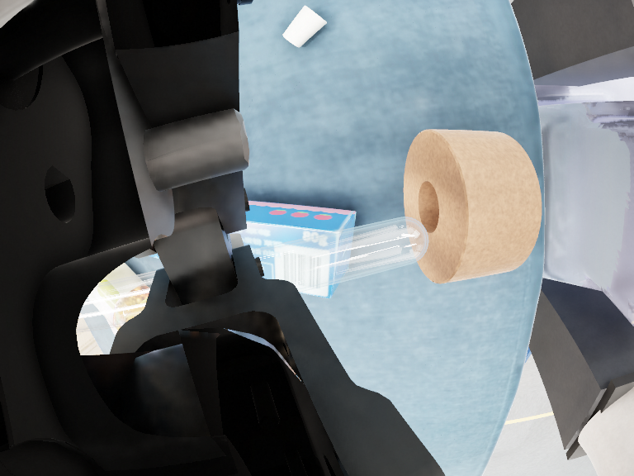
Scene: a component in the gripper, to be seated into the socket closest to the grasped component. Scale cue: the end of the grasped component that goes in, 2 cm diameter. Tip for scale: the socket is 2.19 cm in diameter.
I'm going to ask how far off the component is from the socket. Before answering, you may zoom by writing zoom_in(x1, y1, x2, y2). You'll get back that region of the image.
zoom_in(270, 160, 470, 360)
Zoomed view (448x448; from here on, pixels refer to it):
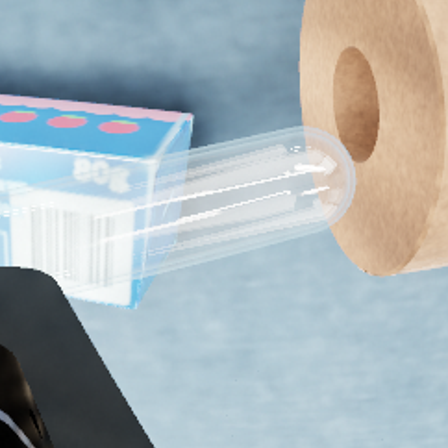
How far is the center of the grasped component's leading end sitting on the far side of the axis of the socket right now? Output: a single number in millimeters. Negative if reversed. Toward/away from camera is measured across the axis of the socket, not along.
3.5
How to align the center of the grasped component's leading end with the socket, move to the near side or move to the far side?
Near side
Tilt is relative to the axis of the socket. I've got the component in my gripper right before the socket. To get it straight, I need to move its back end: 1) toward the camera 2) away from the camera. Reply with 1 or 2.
2
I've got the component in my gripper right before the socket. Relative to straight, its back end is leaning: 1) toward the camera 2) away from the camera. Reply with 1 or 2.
1
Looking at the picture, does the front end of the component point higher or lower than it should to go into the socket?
higher
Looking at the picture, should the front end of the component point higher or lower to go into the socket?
lower
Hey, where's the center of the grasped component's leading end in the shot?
(348, 168)
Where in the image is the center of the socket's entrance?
(354, 104)
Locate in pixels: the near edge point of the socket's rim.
(378, 99)
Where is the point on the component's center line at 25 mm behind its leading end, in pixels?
(228, 198)
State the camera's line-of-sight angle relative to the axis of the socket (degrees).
67
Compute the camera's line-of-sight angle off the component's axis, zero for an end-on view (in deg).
62
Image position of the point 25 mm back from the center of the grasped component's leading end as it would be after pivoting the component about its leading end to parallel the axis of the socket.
(222, 182)
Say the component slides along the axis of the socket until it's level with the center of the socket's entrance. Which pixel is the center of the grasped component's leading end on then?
(353, 168)
